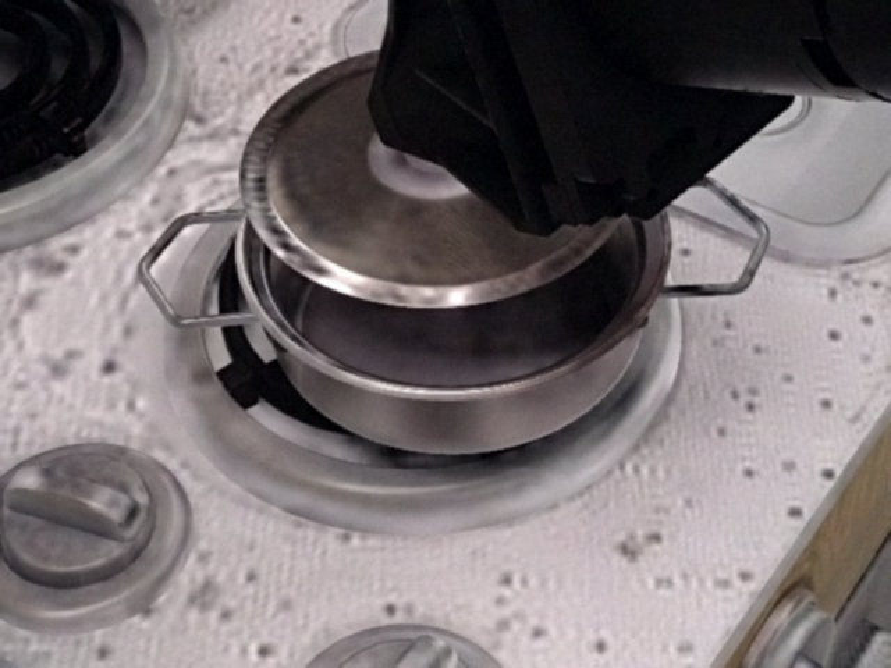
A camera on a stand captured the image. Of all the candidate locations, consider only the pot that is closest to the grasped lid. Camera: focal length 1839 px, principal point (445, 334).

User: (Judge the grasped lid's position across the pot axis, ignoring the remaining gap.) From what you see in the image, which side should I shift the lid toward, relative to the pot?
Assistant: The right
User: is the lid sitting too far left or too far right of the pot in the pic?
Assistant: too far left
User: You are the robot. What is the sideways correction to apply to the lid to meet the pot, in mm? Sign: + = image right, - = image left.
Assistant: +3.2 mm
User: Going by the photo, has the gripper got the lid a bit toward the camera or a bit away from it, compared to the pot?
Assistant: A bit away from the camera, 20.4 mm.
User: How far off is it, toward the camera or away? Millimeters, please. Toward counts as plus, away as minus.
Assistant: -20.4 mm
